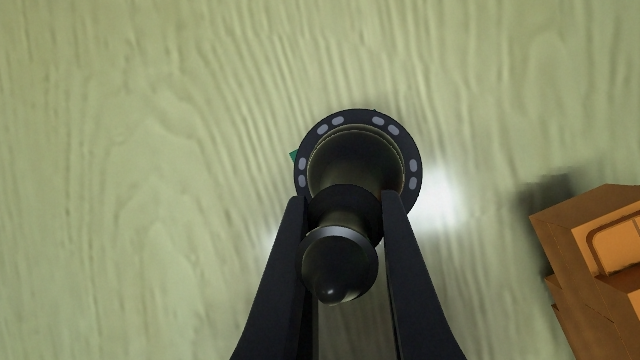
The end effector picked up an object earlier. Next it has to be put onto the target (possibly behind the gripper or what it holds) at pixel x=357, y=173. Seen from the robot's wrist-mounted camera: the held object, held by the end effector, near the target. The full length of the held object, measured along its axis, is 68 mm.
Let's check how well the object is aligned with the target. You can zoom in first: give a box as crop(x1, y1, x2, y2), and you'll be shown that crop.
crop(200, 20, 540, 360)
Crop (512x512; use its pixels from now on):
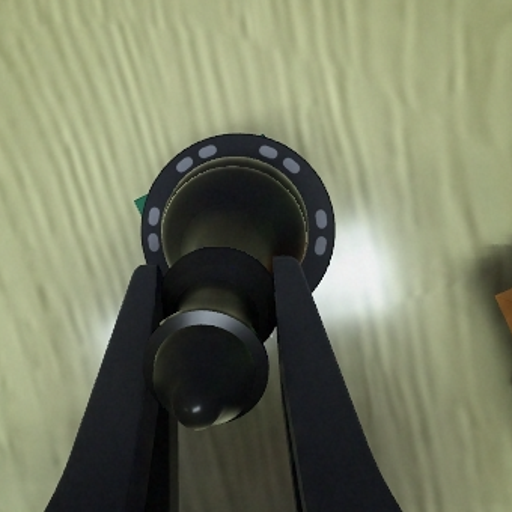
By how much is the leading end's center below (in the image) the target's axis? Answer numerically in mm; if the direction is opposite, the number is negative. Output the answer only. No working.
-0.9
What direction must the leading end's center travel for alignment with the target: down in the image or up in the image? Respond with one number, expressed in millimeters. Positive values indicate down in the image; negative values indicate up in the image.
0.9
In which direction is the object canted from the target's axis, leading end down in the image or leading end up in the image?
Up
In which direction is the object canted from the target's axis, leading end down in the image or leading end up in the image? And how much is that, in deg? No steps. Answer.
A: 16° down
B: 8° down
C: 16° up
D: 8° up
C
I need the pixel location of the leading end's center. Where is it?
(235, 226)
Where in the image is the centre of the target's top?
(236, 230)
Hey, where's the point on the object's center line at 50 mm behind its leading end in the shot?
(211, 339)
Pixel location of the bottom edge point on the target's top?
(236, 328)
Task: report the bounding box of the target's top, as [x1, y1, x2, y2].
[139, 132, 336, 328]
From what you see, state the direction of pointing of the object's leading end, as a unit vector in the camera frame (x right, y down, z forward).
[0.14, -0.31, 0.94]
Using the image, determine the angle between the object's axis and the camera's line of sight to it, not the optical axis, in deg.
17°
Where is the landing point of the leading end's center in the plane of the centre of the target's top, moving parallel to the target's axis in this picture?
(236, 226)
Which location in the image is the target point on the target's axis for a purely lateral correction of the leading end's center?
(235, 231)
